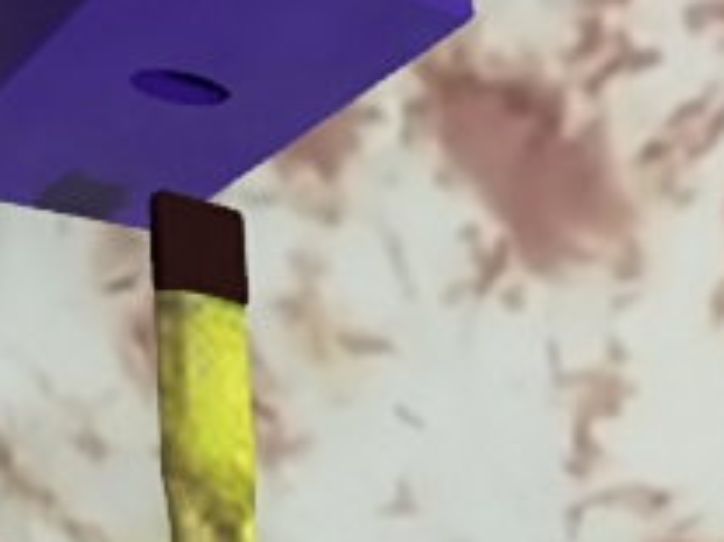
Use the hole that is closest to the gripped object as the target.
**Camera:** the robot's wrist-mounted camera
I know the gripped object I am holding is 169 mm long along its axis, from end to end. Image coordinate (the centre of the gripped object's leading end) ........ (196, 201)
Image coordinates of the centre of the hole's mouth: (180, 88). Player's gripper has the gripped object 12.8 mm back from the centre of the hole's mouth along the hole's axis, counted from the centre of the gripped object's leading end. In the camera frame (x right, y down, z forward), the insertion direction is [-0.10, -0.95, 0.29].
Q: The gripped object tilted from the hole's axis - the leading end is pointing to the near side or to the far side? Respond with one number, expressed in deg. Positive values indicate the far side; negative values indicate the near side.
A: 1
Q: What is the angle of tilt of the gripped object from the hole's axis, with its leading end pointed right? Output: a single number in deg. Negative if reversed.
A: 4
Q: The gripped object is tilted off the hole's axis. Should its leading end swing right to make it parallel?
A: no
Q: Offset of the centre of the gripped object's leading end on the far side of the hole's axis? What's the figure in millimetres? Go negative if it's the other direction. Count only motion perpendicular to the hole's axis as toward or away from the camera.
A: -1.6
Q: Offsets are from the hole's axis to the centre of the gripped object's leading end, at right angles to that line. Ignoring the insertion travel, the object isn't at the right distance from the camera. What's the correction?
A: Move it farther from the camera.
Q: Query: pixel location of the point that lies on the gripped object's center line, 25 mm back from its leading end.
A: (209, 465)
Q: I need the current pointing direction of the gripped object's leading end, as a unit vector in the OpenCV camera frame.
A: [-0.04, -0.95, 0.31]
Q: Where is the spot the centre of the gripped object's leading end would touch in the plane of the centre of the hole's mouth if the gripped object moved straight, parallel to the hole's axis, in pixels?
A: (181, 79)
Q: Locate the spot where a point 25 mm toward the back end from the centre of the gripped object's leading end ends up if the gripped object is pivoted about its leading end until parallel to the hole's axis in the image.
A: (228, 465)
